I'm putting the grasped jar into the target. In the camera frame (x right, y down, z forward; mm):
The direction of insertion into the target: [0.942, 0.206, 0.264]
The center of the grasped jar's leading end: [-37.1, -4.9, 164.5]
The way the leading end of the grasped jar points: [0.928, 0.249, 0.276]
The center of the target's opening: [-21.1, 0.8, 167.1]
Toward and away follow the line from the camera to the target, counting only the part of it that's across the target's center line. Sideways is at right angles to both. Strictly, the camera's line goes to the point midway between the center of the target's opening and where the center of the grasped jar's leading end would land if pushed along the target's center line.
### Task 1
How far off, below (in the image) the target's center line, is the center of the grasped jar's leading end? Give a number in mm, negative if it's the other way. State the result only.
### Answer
-2
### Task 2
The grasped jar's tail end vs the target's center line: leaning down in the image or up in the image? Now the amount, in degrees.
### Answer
3° up
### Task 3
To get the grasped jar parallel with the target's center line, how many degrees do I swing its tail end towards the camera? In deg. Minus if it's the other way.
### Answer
-1
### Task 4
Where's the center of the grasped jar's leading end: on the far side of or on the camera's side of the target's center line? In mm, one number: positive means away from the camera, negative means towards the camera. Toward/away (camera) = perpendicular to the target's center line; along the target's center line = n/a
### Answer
2
